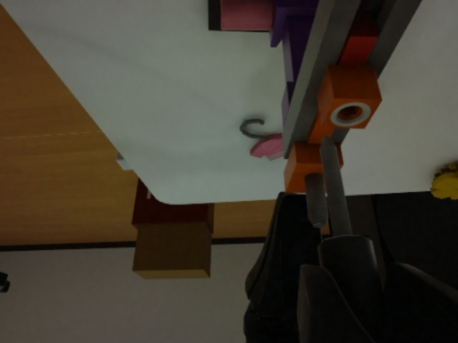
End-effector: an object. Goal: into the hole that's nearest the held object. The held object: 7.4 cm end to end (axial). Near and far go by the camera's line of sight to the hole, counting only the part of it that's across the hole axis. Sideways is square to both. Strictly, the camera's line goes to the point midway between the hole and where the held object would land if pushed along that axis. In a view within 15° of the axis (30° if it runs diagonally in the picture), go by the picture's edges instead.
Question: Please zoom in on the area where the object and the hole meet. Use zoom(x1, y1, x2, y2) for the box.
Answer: zoom(240, 50, 400, 210)
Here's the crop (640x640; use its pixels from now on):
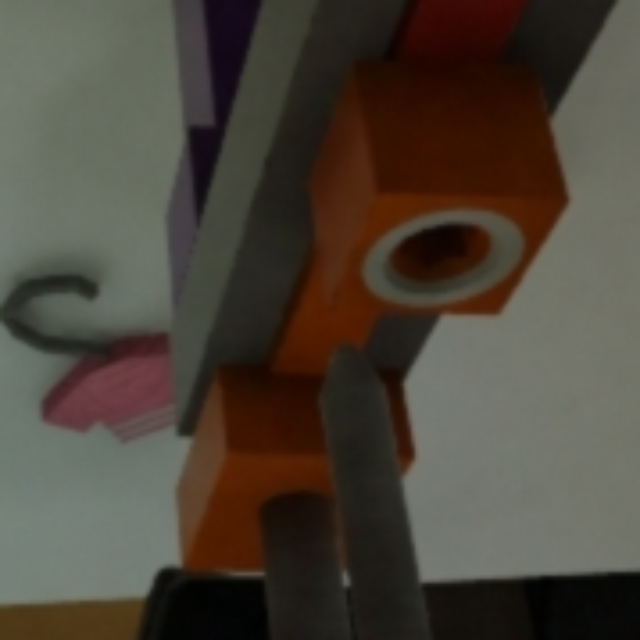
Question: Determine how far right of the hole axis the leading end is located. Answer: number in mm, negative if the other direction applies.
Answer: -10
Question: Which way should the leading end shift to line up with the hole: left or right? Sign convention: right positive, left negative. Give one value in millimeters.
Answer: 10
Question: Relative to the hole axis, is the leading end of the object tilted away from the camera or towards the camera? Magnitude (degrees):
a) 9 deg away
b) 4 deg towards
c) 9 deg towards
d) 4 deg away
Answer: b
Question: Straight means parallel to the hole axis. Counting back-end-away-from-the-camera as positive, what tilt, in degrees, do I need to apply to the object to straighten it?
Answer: -4 degrees
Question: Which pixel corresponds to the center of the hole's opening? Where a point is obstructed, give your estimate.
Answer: [442, 260]
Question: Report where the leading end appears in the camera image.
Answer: [344, 347]
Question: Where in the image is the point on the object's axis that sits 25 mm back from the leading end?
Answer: [386, 593]
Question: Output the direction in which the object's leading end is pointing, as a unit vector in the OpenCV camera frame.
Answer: [-0.03, -0.90, 0.44]
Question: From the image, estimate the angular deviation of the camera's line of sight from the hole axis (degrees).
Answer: 54 deg
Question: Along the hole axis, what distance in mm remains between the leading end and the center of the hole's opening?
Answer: 9 mm
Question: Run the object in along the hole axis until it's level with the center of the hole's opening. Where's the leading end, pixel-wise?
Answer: [332, 268]
